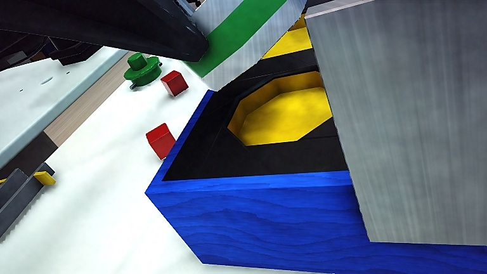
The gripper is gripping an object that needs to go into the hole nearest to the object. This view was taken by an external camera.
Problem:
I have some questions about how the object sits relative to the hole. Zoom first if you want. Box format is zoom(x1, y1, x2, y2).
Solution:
zoom(140, 0, 390, 250)
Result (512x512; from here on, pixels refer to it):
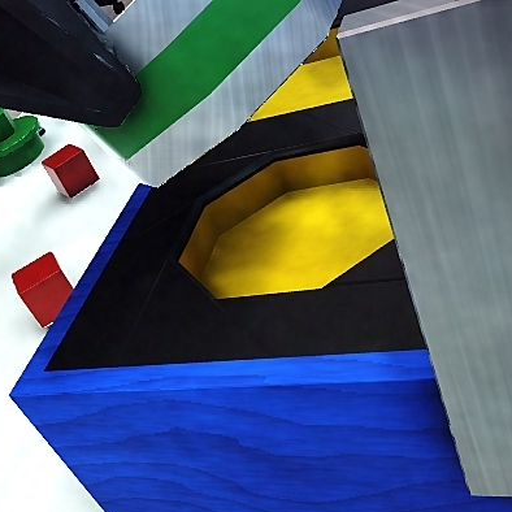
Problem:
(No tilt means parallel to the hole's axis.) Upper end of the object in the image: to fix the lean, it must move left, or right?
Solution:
right
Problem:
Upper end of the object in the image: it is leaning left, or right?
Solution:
left
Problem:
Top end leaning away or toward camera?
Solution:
away
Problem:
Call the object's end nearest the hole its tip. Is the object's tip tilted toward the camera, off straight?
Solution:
Yes.
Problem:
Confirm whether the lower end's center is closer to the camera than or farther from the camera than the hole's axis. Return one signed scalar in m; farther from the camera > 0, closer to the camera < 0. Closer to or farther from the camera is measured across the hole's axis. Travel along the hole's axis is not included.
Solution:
-0.0014
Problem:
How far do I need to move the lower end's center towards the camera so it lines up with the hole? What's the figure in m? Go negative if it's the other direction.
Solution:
-0.0014
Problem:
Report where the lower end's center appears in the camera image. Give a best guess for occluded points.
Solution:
[235, 93]
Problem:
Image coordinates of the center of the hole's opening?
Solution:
[292, 207]
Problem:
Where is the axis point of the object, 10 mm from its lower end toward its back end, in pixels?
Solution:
[193, 44]
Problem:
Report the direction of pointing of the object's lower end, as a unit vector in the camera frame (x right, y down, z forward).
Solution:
[0.67, 0.66, 0.33]
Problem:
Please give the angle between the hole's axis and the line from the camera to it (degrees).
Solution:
59
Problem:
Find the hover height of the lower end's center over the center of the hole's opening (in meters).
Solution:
0.0248
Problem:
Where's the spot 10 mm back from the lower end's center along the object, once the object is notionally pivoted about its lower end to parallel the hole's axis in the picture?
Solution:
[212, 34]
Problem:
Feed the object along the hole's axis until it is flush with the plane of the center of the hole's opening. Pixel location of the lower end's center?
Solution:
[283, 215]
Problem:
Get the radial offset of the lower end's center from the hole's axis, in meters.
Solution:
0.0024
